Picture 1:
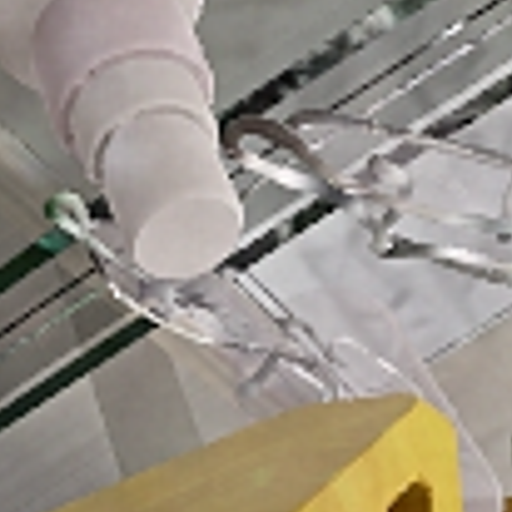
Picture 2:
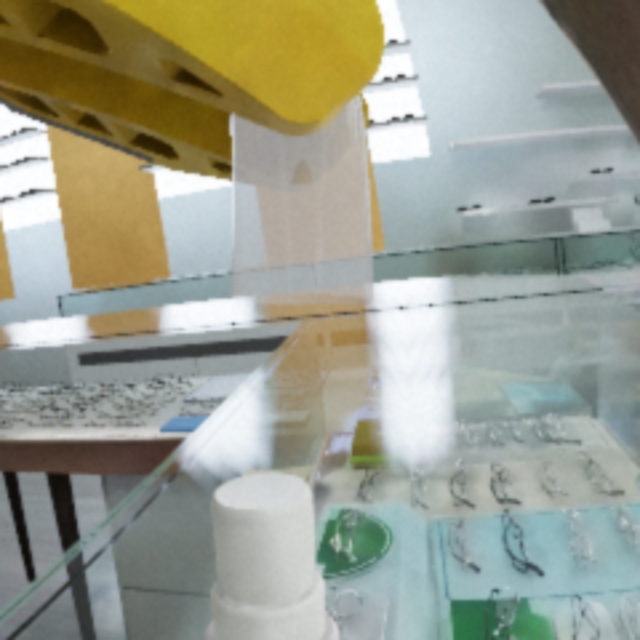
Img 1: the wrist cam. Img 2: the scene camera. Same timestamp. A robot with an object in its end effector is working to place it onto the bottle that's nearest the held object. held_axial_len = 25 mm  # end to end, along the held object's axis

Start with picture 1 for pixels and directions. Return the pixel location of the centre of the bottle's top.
[187, 239]
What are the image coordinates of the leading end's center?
[317, 361]
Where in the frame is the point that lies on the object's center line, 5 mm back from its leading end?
[335, 394]
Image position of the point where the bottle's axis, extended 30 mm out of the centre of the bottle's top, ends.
[282, 467]
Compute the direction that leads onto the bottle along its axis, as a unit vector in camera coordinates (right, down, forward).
[-0.38, -0.70, 0.60]
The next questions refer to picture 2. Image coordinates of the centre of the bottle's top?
[260, 490]
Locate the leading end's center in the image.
[302, 300]
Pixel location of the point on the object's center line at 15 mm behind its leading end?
[300, 171]
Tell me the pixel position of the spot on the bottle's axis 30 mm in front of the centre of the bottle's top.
[231, 243]
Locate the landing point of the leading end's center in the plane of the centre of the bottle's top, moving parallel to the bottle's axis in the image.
[318, 487]
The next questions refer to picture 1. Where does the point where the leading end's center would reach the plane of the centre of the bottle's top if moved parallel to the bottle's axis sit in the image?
[242, 197]
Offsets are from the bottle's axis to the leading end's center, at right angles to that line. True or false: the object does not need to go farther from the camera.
False
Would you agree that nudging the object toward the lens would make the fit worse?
Yes
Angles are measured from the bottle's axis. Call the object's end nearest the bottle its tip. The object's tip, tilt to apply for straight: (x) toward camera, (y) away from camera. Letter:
x
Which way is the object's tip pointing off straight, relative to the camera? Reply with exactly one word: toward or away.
away
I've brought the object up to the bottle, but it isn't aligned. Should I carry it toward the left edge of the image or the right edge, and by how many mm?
The left edge, 6.8 mm
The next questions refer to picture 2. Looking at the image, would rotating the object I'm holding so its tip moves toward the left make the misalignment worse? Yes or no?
Yes
